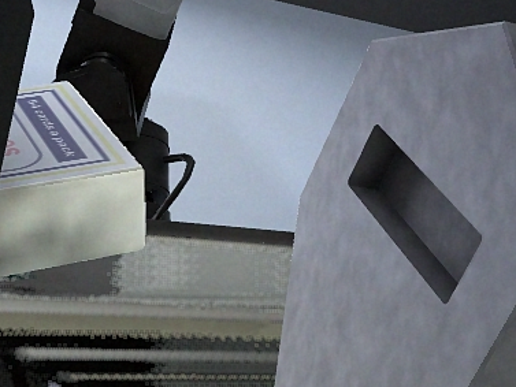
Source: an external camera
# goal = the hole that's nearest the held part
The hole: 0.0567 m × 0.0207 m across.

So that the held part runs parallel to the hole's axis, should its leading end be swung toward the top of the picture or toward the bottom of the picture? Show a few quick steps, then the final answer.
Leading end at (105, 157)
20 mm back along its center line: (18, 171)
If it were straight, that would be at (21, 143)
The difference has a component of 27.6 px toward the bottom of the picture
At about 4.56 px/mm, that's 27.6 / 4.56 = 6.1 mm
Its back end leans asin(6.1 / 20) = 18° that way, so its leading end points toward the top of the picture
Answer: down
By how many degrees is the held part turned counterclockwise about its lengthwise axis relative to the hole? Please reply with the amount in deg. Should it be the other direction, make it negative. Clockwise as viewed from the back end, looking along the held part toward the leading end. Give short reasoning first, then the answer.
Across its leading end, its midline runs from (104, 118) to (106, 195)
Matched to the hole, that would run from (106, 121) to (104, 192)
So it's rolled about 8° counterclockwise
Answer: +8
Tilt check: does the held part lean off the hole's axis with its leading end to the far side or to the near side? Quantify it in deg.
5° to the near side
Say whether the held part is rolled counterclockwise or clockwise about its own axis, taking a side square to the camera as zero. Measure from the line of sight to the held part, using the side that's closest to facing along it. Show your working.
Across its leading end, its midline runs from (104, 118) to (106, 195)
Square to the camera, that would run from (99, 115) to (112, 199)
So it's rolled about 25° clockwise
Answer: clockwise
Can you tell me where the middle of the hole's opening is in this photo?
(408, 207)
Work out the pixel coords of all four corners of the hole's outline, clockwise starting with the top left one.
(375, 121), (483, 237), (445, 306), (346, 183)
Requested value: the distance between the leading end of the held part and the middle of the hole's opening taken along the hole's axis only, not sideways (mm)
86.2
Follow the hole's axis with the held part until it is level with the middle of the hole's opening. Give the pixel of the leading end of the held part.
(408, 207)
